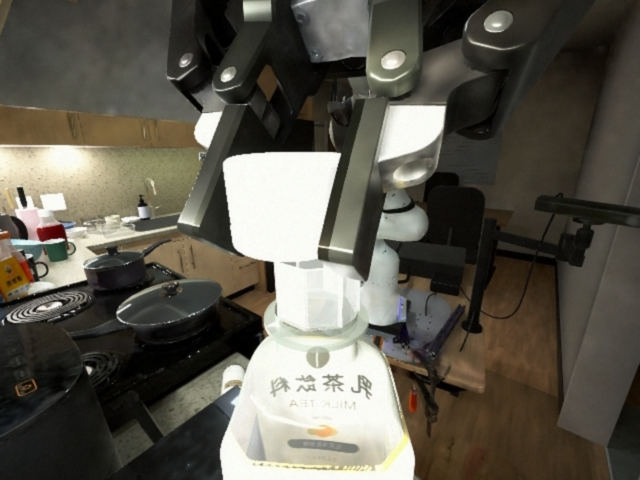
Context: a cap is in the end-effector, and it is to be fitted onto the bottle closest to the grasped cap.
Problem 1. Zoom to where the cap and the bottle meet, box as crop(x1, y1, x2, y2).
crop(170, 120, 390, 340)
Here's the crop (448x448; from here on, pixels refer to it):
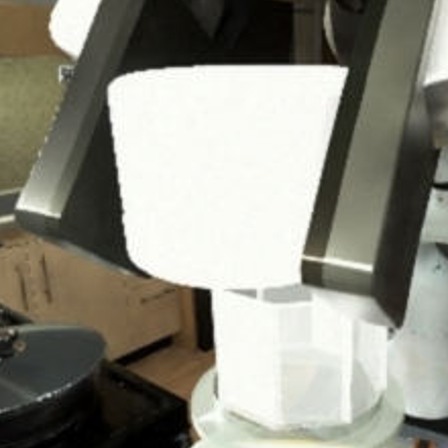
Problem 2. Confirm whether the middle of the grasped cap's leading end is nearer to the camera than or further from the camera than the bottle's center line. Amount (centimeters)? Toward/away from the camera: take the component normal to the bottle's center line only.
0.38 cm nearer
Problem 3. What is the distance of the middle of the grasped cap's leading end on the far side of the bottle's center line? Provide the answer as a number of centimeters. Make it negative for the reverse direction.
-0.38
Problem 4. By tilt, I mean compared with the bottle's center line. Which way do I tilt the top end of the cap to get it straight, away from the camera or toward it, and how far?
Away from the camera, 7 degrees
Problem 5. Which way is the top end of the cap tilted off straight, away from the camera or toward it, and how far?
Toward the camera, 7 degrees
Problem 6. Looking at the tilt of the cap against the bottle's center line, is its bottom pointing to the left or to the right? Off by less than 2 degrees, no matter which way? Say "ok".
ok
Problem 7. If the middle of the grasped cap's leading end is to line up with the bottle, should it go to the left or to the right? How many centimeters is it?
0.63 cm right
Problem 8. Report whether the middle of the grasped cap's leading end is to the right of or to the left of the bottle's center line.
left
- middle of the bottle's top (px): x=296, y=271
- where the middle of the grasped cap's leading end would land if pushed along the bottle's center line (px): x=252, y=282
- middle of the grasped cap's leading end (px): x=250, y=240
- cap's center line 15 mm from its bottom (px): x=242, y=130
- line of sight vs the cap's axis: 67 degrees
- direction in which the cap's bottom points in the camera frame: [0.03, 0.91, 0.41]
